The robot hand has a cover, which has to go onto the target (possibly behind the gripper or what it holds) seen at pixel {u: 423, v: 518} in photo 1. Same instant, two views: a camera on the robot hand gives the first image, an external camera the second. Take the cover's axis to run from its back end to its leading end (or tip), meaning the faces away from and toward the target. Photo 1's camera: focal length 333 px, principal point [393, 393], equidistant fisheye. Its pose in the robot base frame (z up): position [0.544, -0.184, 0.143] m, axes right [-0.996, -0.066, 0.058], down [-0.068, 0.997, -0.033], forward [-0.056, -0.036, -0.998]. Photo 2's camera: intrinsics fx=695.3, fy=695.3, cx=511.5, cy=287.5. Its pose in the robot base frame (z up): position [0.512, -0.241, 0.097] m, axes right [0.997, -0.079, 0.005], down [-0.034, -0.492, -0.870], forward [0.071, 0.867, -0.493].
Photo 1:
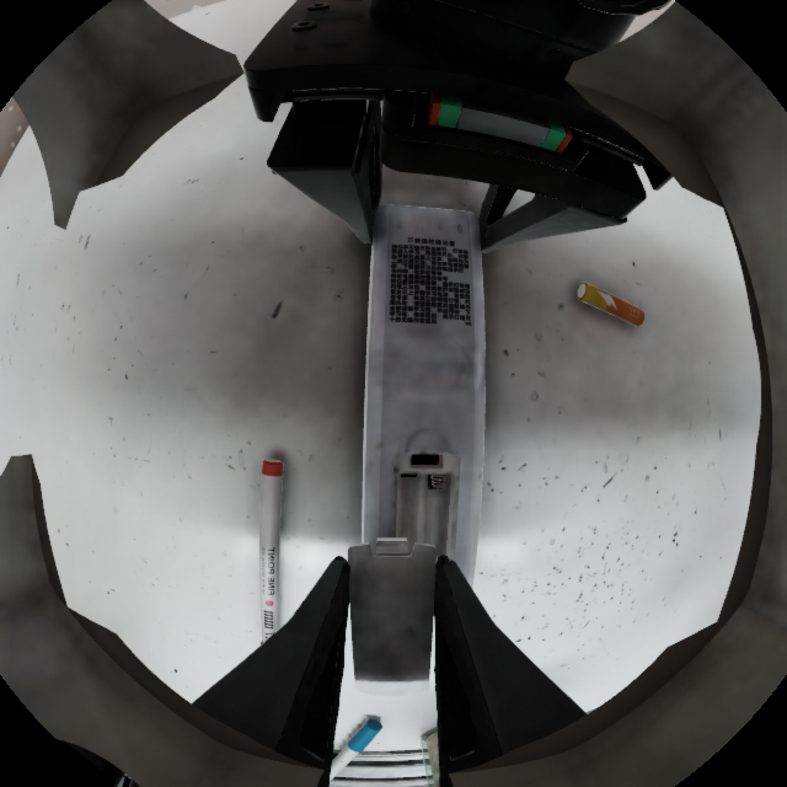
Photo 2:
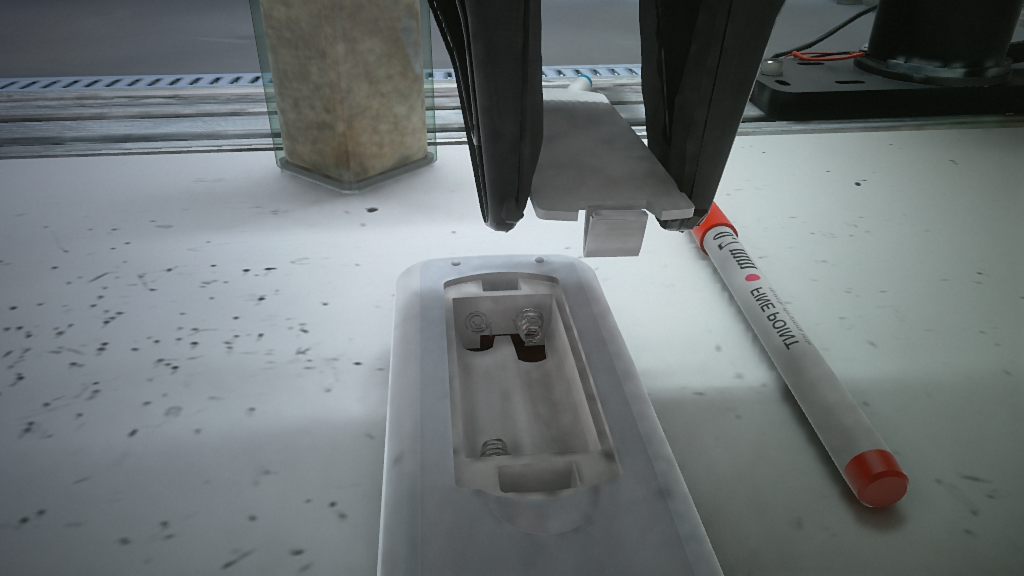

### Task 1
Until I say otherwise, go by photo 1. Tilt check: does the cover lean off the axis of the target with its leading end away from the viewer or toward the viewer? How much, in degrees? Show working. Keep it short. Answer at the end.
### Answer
If it were straight, the cover would be seen about 23° from end-on
It's seen about 20° from end-on
Its back end leans 23 - 20 = 3° toward the viewer, so its leading end points away from the viewer
=> 3° away
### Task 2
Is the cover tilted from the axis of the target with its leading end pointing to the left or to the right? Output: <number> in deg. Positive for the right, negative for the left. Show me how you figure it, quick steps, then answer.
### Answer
Leading end at [391, 539]
10 mm back along its center line: [392, 551]
If it were straight, that would be at [393, 553]
The difference has a component of 0.9 px to the left
At about 3.58 px/mm, that's 0.9 / 3.58 = 0.3 mm
Its back end leans asin(0.3 / 10) = 2° that way, so its leading end points to the right
=> 2
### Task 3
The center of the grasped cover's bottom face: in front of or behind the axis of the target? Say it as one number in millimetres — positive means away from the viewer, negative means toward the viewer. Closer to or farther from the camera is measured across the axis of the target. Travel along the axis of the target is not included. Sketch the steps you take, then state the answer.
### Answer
Photo 1: leading end at [391, 539], target at [423, 518]
Photo 2: leading end at [610, 255], target at [524, 381]
Let g be the gap along the axis, d the offset away from photo 1's camera, and s the offset to the right in photo 1
s ≈ -12.4 mm
In photo 1 it looks 2.5 mm out along the axis: 0.36 g + 0.92 d + 0.12 s = 2.5
In photo 2 it looks 20.2 mm out along the axis: 0.8 g + 0.55 d - 0.26 s = 20.2
Solving: g = 25.0 mm, d = -5.4 mm
=> -5.4
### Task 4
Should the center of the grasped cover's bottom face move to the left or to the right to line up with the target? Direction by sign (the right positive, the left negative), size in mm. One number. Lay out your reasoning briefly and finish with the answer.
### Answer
Leading end at [391, 539], target at [423, 518]
Gap along the axis ≈ 25.1 mm
Pushed straight on, it lands at [388, 514]
Its miss has a component of 32.5 px to the left
Scale that way ≈ 2.63 px/mm
Offset = 32.5 / 2.63 = 12.4 mm
=> 12.4
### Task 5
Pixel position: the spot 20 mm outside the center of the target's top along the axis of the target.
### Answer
[431, 537]
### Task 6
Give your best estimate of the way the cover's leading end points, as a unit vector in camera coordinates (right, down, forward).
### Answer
[-0.02, 0.09, 1.00]
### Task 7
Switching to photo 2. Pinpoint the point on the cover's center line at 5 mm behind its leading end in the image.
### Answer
[614, 228]
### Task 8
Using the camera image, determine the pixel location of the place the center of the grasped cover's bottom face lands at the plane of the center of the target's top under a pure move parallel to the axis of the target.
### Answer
[599, 381]
